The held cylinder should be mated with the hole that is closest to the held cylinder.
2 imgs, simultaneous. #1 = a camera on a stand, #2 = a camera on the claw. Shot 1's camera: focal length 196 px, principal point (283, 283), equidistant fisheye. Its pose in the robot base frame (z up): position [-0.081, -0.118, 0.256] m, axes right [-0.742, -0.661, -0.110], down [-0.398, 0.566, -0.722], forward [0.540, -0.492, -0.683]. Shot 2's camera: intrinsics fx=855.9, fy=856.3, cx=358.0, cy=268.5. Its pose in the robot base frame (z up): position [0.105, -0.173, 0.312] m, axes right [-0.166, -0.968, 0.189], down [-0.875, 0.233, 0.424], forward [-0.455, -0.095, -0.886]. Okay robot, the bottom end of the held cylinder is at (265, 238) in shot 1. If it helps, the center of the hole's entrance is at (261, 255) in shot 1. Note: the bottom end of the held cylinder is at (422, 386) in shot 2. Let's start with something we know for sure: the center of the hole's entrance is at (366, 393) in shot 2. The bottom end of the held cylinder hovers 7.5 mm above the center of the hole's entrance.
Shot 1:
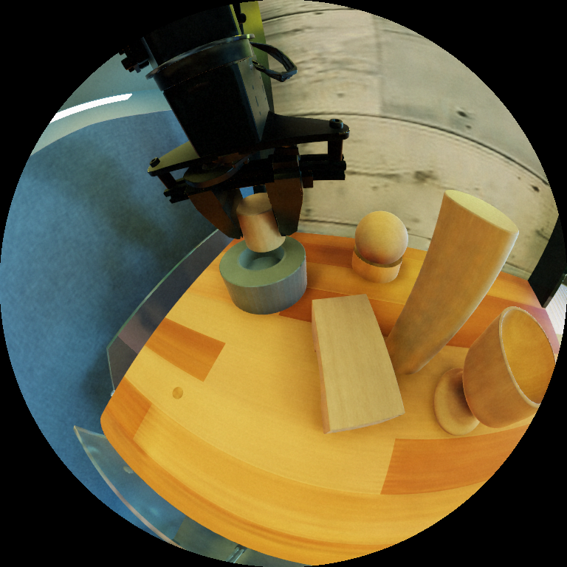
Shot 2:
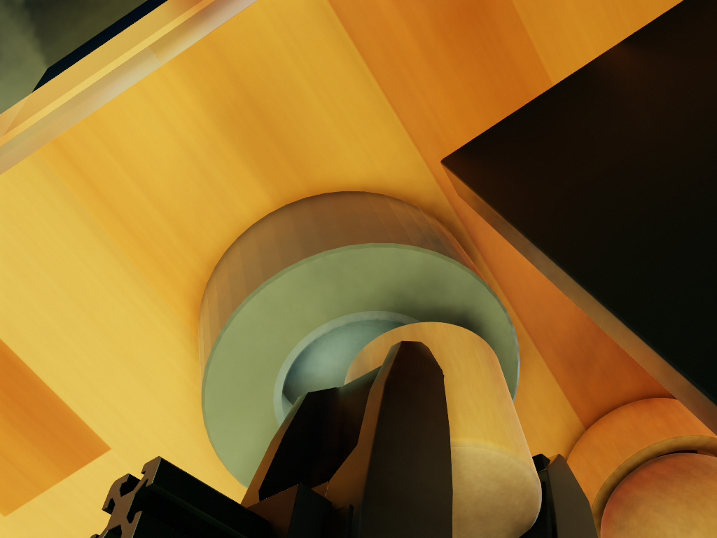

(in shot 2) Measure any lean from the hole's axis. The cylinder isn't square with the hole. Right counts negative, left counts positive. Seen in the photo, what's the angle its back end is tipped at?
8.3°

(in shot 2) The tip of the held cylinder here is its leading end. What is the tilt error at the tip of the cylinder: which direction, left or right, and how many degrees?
Right, 8.3°

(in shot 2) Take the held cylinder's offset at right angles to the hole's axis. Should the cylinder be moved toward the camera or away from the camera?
away from the camera

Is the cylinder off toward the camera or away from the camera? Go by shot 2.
toward the camera

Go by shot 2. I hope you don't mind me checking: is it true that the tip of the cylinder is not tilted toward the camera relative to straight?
No

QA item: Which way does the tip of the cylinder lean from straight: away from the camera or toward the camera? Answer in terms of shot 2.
The tip leans 4.0° toward the camera.

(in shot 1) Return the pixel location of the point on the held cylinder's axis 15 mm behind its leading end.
(261, 221)

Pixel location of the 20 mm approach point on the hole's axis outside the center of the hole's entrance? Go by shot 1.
(255, 230)

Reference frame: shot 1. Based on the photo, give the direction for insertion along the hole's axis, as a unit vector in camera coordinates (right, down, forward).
[0.11, 0.72, 0.68]

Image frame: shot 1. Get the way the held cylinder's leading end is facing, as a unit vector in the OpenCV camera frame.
[0.13, 0.60, 0.79]

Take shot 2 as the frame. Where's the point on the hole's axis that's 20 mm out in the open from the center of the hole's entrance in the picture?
(389, 459)

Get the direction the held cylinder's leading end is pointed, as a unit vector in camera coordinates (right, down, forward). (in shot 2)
[-0.08, -0.53, 0.84]

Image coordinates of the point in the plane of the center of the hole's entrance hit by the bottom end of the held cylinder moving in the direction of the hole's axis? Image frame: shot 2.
(412, 364)

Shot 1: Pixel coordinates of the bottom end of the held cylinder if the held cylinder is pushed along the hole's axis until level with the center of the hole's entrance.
(267, 247)
